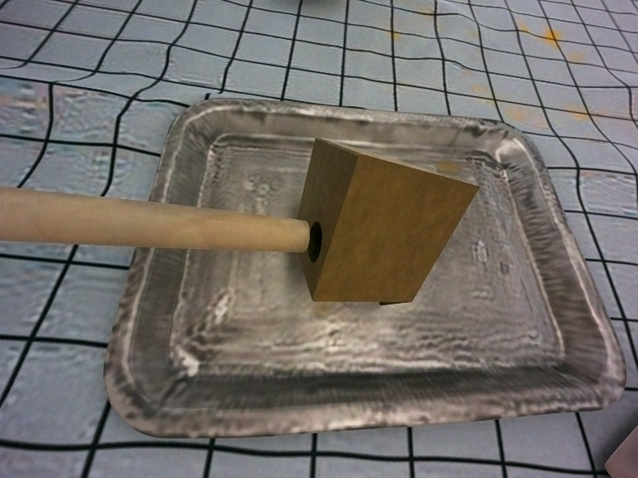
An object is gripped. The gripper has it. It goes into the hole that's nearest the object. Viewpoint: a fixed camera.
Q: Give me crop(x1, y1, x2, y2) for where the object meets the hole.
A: crop(180, 150, 340, 310)
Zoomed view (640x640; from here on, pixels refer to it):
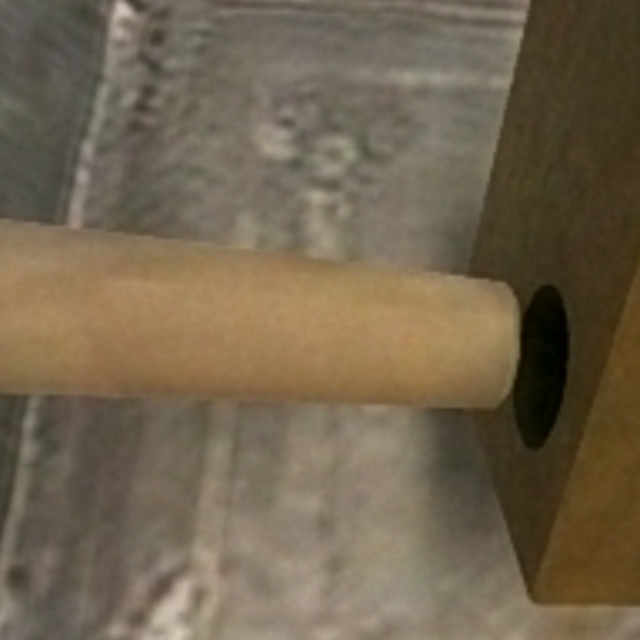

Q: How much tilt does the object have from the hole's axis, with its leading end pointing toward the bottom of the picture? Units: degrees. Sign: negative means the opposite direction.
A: -1

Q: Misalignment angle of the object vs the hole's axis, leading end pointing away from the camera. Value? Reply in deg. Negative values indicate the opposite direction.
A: -4

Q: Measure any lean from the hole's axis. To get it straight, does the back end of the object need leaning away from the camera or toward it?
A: Toward the camera
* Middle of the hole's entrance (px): (538, 366)
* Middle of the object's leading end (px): (508, 346)
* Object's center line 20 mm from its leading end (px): (280, 327)
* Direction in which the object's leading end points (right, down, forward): [0.96, 0.08, 0.27]
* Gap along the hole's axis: 0.003 m
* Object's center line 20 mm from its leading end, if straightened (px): (281, 321)
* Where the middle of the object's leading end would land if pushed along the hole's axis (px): (538, 350)
